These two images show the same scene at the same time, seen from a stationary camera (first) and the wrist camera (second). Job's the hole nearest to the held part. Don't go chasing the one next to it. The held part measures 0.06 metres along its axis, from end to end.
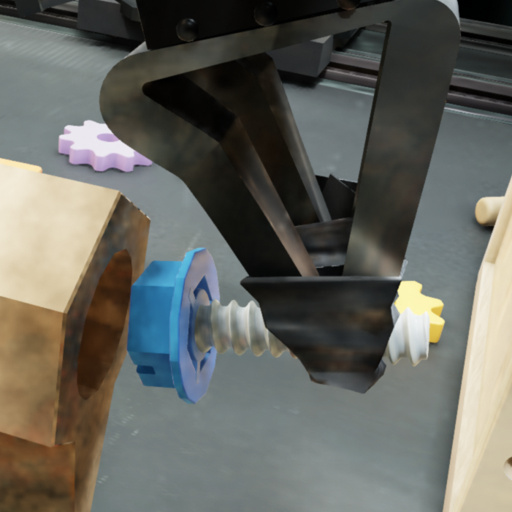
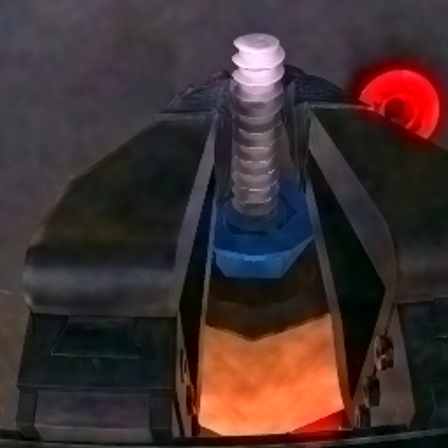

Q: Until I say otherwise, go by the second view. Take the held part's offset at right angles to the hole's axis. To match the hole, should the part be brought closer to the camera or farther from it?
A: Farther

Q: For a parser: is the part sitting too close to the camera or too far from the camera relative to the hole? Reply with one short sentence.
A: It is too close to the camera.

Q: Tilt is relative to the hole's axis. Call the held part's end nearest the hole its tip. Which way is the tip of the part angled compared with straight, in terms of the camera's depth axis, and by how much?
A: Away from the camera, 13°

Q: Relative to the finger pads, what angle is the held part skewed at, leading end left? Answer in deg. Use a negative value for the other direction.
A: 1
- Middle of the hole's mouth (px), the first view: [106, 324]
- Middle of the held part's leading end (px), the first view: [145, 322]
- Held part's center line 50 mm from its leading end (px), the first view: [375, 334]
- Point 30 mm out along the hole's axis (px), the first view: [233, 358]
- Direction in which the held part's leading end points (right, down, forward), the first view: [-0.93, -0.05, 0.35]
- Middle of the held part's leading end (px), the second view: [253, 247]
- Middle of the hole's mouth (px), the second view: [253, 270]
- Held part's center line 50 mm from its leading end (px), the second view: [258, 82]
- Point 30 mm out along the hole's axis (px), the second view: [255, 172]
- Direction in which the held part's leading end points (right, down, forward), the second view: [-0.01, 0.86, 0.51]
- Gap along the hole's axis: 9.1 mm
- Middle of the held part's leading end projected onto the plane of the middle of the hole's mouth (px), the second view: [253, 275]
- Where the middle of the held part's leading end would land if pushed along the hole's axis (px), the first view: [107, 312]

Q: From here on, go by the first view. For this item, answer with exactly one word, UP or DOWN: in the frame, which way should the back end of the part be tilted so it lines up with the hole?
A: DOWN
